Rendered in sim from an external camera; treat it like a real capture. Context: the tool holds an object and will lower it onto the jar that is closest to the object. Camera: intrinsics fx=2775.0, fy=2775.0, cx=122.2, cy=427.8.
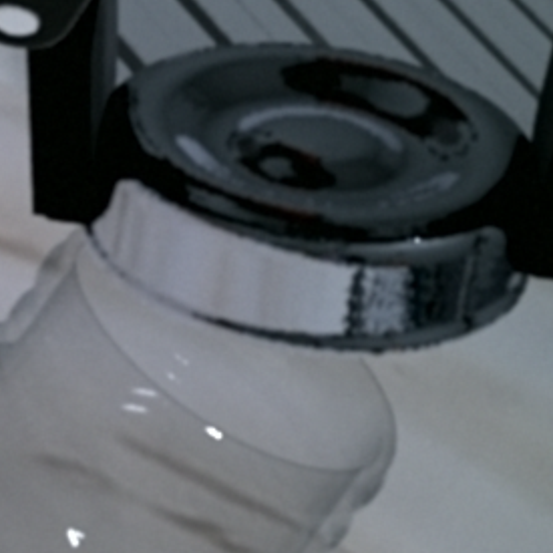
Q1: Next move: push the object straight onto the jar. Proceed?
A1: Not yet. Tilt the object's back end 23.9 deg right and 9.2 deg away from the camera, pivoting on its bottom. Then slide it straight on.
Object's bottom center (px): (305, 241)
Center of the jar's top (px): (235, 342)
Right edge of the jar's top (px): (398, 458)
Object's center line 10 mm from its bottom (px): (316, 165)
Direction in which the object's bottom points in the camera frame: [-0.09, 0.84, 0.54]
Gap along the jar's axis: 16 mm
